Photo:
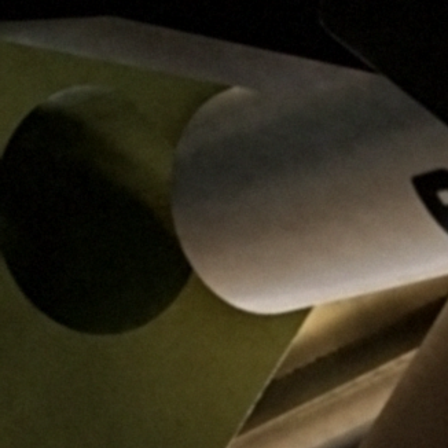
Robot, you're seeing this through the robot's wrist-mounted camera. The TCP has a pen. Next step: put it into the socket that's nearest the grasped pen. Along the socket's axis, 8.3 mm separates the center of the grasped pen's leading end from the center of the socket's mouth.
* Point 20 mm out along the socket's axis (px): [283, 151]
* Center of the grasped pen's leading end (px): [263, 197]
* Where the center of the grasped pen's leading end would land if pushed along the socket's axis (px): [193, 218]
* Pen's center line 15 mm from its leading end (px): [398, 155]
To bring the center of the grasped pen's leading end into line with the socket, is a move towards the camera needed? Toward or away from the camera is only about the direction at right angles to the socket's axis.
Yes
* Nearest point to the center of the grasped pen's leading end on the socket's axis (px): [175, 185]
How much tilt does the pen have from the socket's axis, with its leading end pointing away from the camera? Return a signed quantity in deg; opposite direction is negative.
1.3
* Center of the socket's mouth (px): [104, 207]
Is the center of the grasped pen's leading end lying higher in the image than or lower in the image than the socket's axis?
Lower
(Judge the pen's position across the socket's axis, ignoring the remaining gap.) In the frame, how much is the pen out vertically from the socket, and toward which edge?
2.9 mm, toward the bottom edge
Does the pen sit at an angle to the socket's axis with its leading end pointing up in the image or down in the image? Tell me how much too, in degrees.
Down, 0.4°
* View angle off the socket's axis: 38.6°
